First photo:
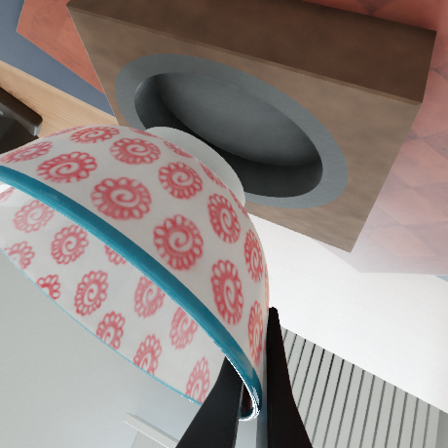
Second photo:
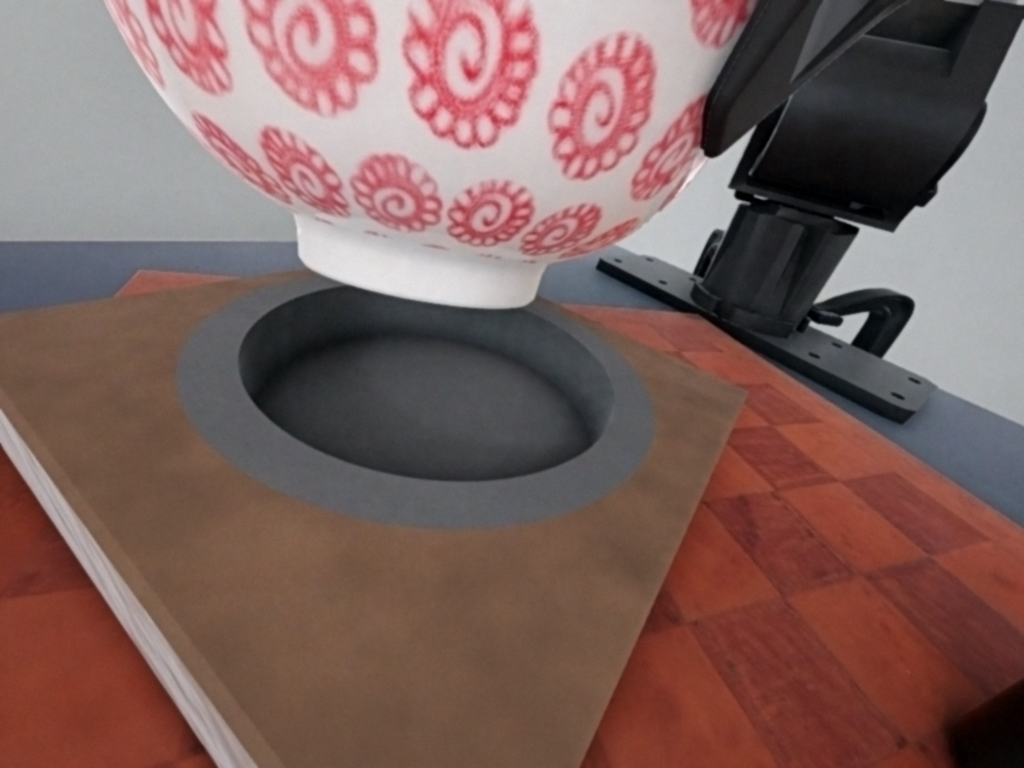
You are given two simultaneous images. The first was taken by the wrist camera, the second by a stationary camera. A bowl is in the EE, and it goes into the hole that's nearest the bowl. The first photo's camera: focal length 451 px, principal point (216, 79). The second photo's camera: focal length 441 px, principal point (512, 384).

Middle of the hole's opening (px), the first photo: (223, 142)
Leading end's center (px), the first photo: (191, 171)
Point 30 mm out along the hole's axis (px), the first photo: (192, 205)
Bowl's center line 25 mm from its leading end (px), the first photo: (155, 220)
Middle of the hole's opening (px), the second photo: (444, 352)
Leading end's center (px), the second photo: (423, 277)
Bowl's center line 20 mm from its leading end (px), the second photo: (436, 181)
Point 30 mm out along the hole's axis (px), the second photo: (463, 225)
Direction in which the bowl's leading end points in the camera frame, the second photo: [-0.21, 0.91, 0.35]
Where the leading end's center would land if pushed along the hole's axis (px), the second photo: (416, 342)
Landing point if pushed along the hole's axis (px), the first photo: (208, 139)
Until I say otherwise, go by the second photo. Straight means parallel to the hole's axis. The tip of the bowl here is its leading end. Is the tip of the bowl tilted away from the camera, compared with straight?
No
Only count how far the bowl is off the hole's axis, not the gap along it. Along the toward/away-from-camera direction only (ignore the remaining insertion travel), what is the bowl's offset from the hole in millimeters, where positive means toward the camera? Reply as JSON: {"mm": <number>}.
{"mm": -3.0}
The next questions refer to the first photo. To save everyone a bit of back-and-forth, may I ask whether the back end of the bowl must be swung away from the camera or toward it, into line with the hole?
Away
